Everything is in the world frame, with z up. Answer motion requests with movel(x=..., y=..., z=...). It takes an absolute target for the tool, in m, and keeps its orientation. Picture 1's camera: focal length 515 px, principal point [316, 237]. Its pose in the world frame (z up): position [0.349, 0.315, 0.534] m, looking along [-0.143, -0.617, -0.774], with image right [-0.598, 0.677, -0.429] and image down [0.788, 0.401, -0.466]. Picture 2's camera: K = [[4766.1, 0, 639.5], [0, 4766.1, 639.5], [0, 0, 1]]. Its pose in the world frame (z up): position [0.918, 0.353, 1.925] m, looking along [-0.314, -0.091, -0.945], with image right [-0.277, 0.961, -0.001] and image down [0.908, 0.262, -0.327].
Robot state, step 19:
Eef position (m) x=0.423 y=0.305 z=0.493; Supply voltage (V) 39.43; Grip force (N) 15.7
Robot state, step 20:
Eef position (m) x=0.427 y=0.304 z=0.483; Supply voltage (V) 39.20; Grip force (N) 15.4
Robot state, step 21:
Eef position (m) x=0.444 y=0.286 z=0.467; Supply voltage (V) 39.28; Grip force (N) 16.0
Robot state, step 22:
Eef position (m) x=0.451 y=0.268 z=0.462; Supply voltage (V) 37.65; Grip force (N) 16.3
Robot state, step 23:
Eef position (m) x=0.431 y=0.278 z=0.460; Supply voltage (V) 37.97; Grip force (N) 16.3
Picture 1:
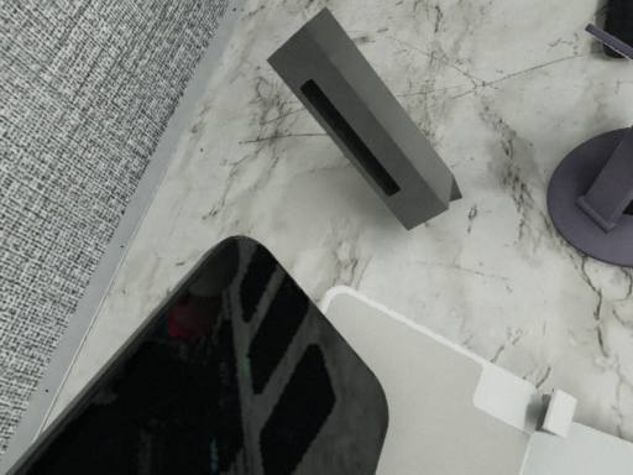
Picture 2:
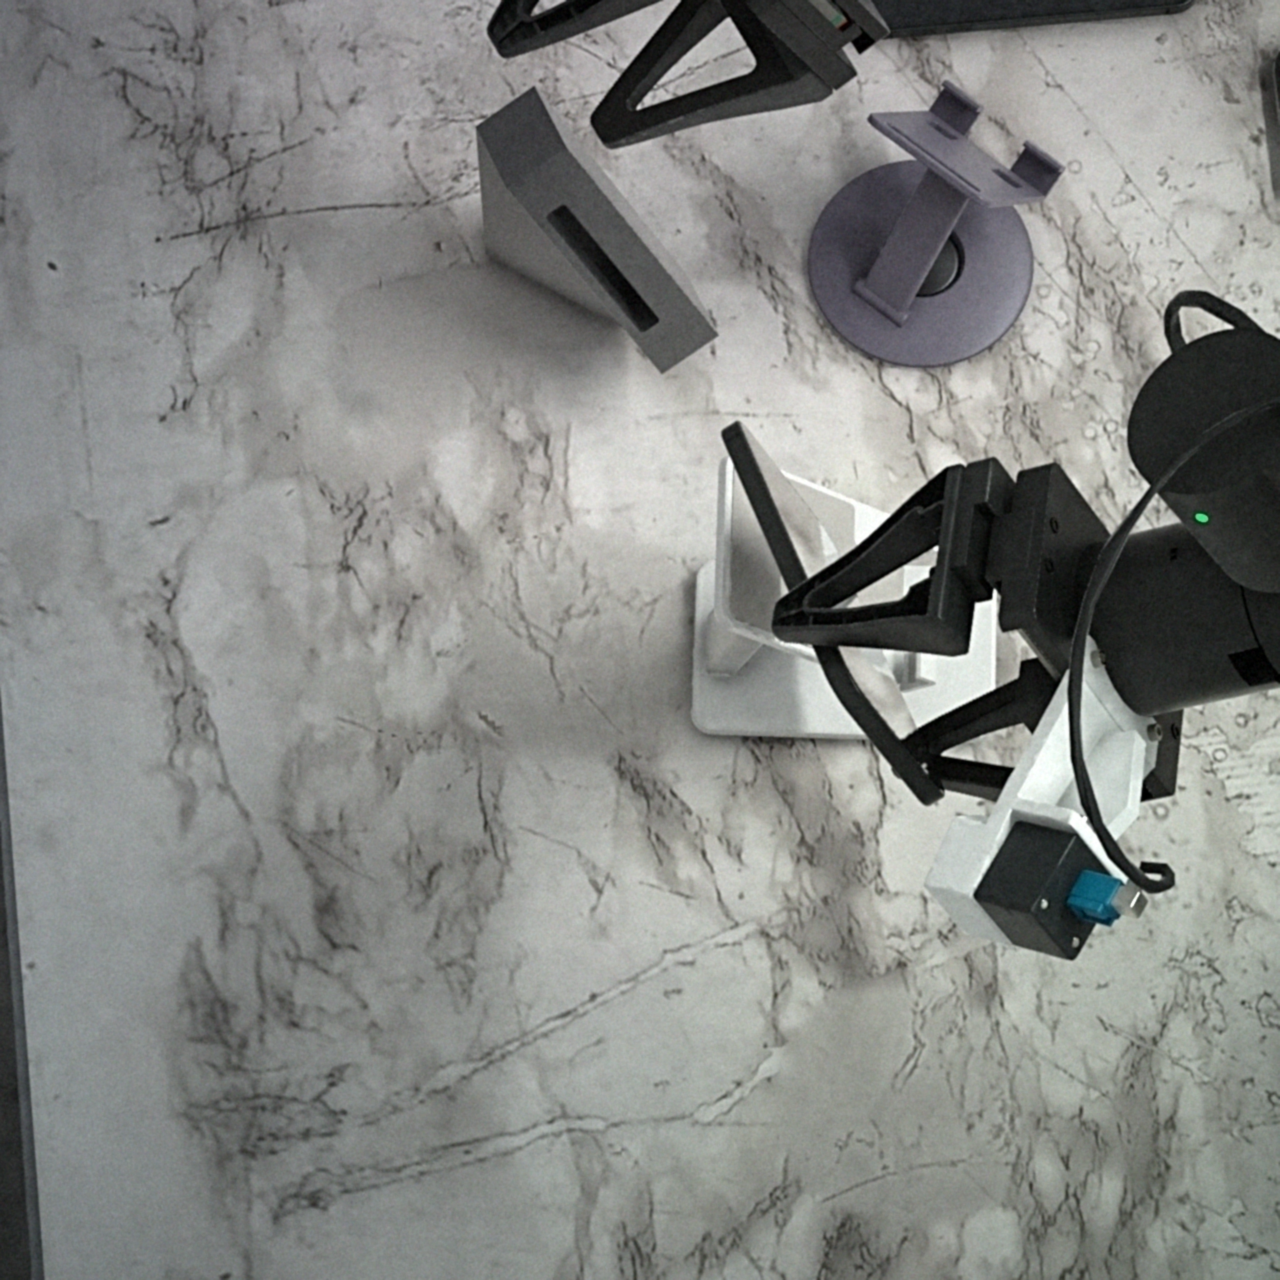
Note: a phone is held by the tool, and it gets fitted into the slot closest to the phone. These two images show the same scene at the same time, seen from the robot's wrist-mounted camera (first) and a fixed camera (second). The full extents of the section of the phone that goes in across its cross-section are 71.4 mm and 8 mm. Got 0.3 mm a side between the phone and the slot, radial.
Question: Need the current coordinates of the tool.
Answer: x=0.431 y=0.278 z=0.460
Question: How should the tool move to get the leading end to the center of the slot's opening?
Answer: movel(x=0.349, y=0.194, z=0.401)
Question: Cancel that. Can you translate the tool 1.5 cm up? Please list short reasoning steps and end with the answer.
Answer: Now at x=0.431 y=0.278 z=0.460
Move by x=0.000 y=0.000 z=0.015
x: 0.431 + 0.000 = 0.431
y: 0.278 + 0.000 = 0.278
z: 0.460 + 0.015 = 0.475
So: movel(x=0.431, y=0.278, z=0.475)
